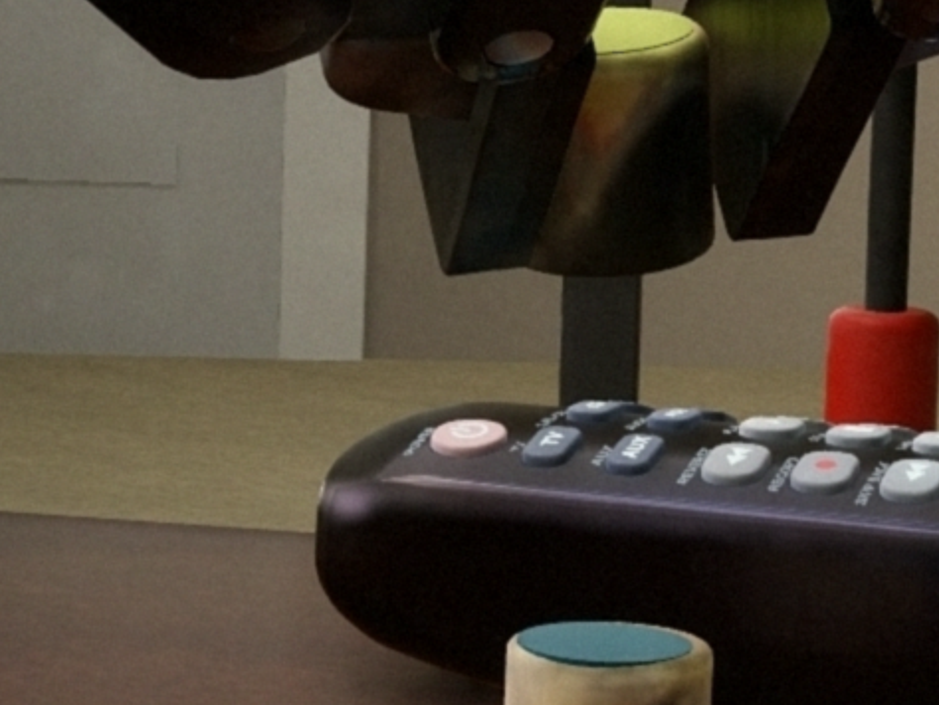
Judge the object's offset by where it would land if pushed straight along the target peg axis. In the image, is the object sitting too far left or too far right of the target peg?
Left
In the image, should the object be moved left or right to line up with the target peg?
Right
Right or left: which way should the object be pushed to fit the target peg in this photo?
It should be pushed to the right.
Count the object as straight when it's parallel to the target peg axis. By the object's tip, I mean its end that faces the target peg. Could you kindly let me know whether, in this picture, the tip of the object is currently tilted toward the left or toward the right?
The tip is tilted toward the right.
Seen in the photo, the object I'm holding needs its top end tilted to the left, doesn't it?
No
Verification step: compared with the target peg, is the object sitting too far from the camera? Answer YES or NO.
NO
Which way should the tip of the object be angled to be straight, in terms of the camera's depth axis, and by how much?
Toward the camera, 11.3°
